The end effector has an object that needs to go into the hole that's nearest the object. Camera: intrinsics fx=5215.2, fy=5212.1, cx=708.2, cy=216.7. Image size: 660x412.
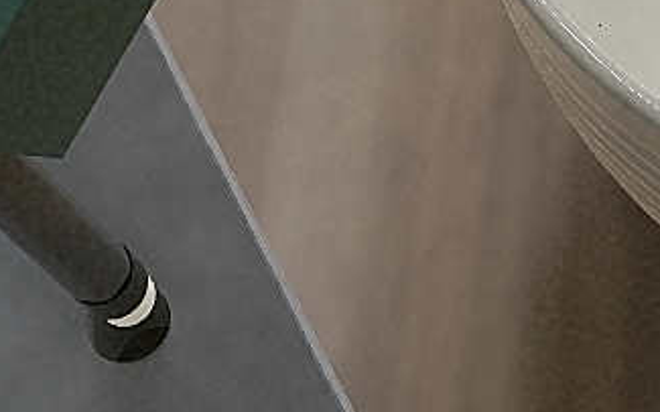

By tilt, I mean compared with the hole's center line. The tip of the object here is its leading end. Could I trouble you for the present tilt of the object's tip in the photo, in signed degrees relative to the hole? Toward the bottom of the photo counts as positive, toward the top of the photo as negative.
-5°
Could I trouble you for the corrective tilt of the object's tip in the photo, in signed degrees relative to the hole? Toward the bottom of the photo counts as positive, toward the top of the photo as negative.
+5°
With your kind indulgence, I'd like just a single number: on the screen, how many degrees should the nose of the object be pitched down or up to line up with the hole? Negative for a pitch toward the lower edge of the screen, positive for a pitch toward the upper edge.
-5°
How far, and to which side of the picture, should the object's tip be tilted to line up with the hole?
4° to the left
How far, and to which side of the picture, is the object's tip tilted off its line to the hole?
4° to the right
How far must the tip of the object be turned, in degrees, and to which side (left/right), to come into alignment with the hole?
4 degrees, left
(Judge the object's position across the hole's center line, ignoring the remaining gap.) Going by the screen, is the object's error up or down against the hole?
The error is up on the screen.
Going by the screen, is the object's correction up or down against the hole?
The correction is down on the screen.
